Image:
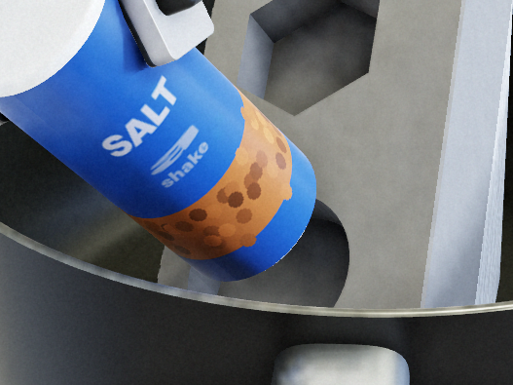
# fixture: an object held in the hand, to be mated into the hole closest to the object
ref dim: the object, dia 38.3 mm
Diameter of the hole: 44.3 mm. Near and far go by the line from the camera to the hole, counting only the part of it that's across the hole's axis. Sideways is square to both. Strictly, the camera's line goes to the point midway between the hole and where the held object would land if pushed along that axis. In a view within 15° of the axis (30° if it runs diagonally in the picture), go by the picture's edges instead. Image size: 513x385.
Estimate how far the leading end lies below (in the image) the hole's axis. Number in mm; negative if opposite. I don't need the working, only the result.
-7.5
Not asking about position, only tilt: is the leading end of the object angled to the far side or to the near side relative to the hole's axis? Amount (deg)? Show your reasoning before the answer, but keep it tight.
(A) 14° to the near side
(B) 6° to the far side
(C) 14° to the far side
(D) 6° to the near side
If it were straight, the object would be seen about 38° from end-on
It's seen about 44° from end-on
Its back end leans 44 - 38 = 6° to the far side, so its leading end points to the near side
So: D
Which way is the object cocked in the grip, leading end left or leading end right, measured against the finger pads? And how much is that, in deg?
left, 1°
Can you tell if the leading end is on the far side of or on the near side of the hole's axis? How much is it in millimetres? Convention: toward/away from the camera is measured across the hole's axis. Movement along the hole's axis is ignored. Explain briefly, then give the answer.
Leading end at (249, 212), hole at (266, 272)
Gap along the axis ≈ 13.4 mm
Pushed straight in, it lands at (273, 235)
Its miss has a component of 20.8 px to the far side
Scale that way ≈ 3.23 px/mm
Offset = 20.8 / 3.23 = 6.4 mm
So: far side, 6.4 mm
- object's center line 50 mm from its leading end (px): (131, 106)
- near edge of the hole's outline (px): (319, 324)
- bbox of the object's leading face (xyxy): [183, 143, 317, 282]
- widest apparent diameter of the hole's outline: 180 px
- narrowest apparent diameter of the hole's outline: 144 px
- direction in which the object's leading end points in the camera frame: [0.50, 0.46, 0.74]
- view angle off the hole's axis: 37°
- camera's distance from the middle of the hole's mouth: 42.2 cm
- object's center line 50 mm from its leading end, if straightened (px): (149, 111)
